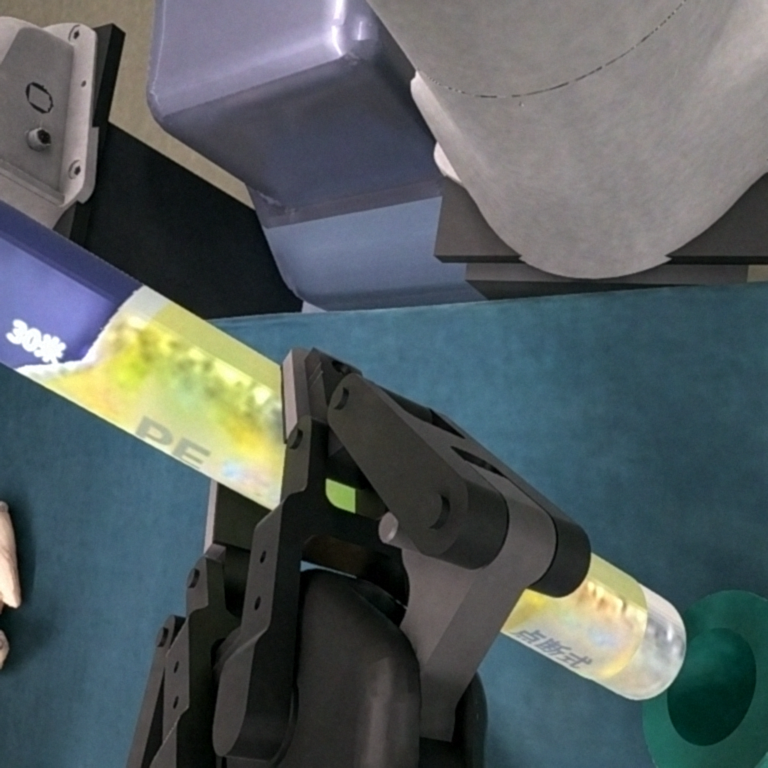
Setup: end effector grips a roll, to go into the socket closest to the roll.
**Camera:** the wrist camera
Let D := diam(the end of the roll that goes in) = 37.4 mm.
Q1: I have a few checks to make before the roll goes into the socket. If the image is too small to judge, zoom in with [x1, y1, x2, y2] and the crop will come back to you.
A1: [438, 438, 768, 768]
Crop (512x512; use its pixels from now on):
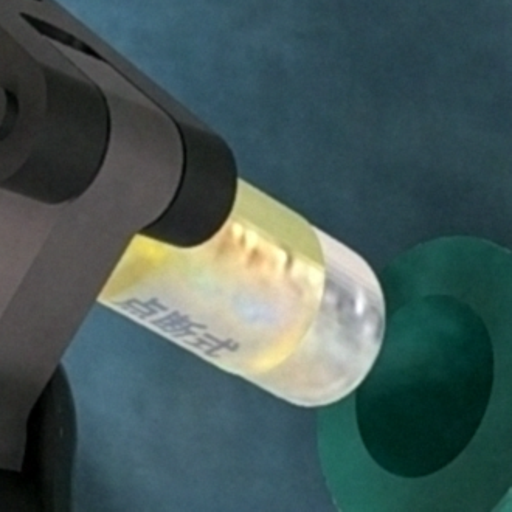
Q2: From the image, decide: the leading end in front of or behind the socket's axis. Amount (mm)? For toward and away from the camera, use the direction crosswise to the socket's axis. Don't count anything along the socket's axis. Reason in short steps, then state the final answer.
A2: Leading end at (322, 326), socket at (419, 380)
Gap along the axis ≈ 14.5 mm
Pushed straight in, it lands at (377, 357)
Its miss has a component of 47.9 px away from the viewer
Scale that way ≈ 3.18 px/mm
Offset = 47.9 / 3.18 = 15.1 mm
Answer: 15.1 mm behind
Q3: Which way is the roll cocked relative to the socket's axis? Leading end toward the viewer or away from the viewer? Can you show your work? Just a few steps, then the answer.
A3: Leading end at (322, 326)
30 mm back along its center line: (221, 268)
If it were straight, that would be at (208, 261)
The difference has a component of 12.9 px toward the viewer
At about 2.15 px/mm, that's 12.9 / 2.15 = 6.0 mm
Its rear end leans asin(6.0 / 30) = 12° that way, so its leading end points away from the viewer
Answer: away
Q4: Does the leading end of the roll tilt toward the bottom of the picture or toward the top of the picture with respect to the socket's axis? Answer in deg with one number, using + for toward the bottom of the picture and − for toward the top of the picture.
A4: 0
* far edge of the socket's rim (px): (366, 350)
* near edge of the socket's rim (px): (483, 417)
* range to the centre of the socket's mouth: 24.7 cm
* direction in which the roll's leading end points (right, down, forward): [0.83, 0.51, 0.23]
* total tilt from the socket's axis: 12°
